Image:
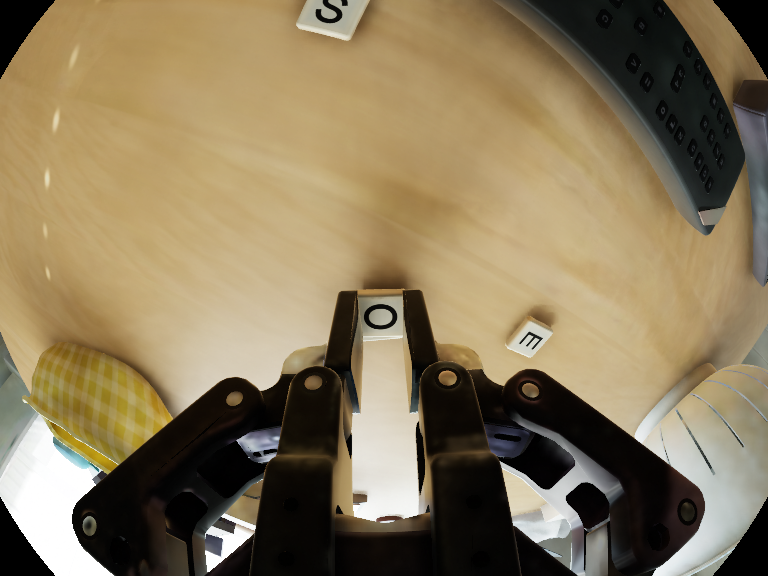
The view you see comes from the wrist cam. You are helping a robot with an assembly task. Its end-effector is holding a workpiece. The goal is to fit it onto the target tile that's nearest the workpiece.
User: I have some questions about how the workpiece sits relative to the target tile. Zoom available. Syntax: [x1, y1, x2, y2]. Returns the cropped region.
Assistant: [300, 240, 450, 390]
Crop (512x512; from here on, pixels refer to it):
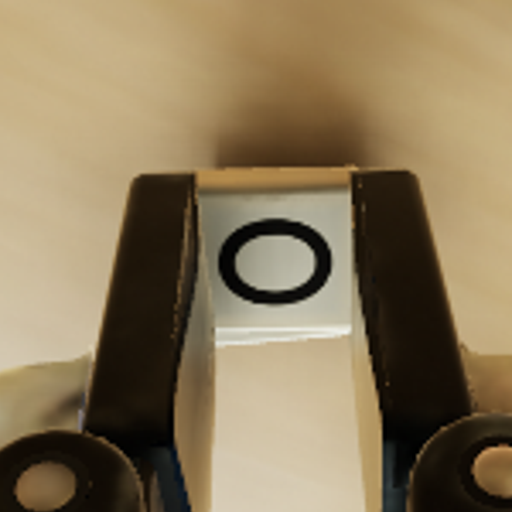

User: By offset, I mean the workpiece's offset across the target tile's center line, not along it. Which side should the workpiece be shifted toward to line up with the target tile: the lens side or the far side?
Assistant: the far side

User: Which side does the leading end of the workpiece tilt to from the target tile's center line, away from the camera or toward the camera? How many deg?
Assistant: away, 1 deg

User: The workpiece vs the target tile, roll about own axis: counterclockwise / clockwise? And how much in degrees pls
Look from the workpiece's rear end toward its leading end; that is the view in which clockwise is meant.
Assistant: clockwise, 5 deg

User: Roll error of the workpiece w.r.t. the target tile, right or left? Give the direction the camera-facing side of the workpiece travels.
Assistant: right
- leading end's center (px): [275, 241]
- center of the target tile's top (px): [276, 281]
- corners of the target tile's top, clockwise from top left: [181, 220], [353, 204], [362, 337], [205, 351]
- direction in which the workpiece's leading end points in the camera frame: [-0.02, -0.49, 0.87]
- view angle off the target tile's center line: 37 deg
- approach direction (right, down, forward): [-0.02, -0.50, 0.87]
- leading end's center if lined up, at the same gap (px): [276, 305]
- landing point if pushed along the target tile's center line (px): [274, 219]
